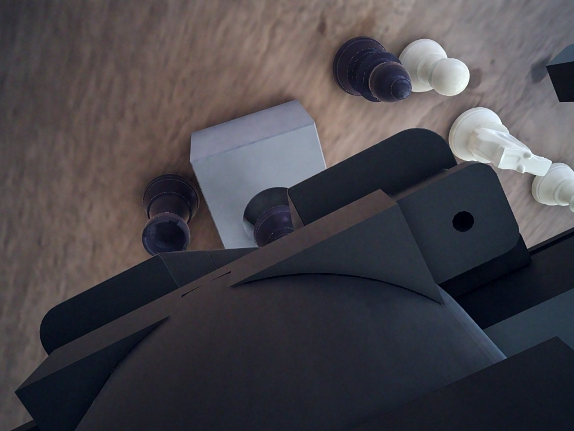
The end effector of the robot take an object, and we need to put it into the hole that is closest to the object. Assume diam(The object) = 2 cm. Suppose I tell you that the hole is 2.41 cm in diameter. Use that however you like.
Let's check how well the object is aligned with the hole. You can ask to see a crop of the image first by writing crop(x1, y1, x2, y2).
crop(180, 140, 330, 290)
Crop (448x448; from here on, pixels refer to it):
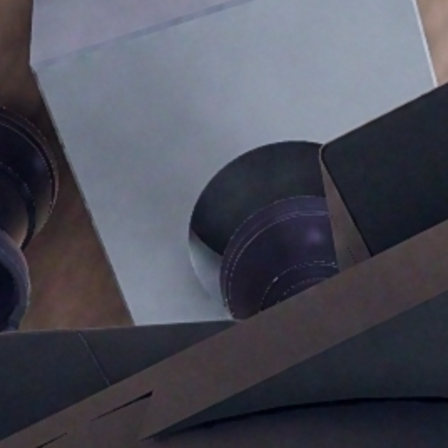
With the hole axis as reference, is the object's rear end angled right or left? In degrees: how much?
0 deg
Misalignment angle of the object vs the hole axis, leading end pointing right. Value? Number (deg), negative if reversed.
0
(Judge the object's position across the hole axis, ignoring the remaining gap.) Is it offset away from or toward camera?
Away
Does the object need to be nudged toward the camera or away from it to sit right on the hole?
Toward it
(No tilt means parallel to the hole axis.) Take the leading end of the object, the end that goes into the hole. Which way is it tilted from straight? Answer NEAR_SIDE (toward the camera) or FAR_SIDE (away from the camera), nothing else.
FAR_SIDE
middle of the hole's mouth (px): [290, 235]
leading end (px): [304, 275]
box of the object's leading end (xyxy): [219, 195, 388, 351]
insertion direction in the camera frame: [-0.16, -0.43, 0.89]
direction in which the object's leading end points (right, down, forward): [-0.13, -0.37, 0.92]
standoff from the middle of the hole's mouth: 3 mm
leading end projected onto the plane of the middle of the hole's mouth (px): [300, 263]
